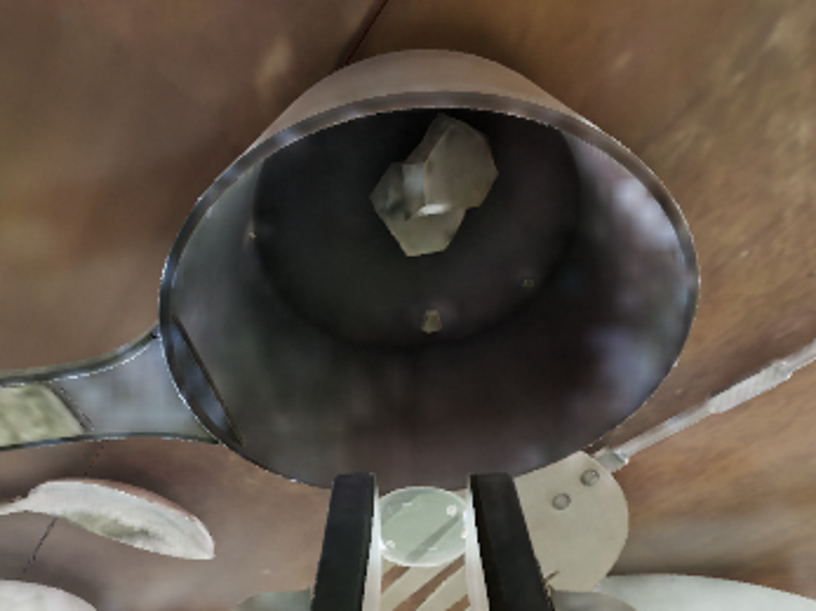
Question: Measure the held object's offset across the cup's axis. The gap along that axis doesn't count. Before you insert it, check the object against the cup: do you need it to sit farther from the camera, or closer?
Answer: Closer
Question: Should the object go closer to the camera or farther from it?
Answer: Closer
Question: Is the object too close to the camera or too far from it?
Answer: Too far
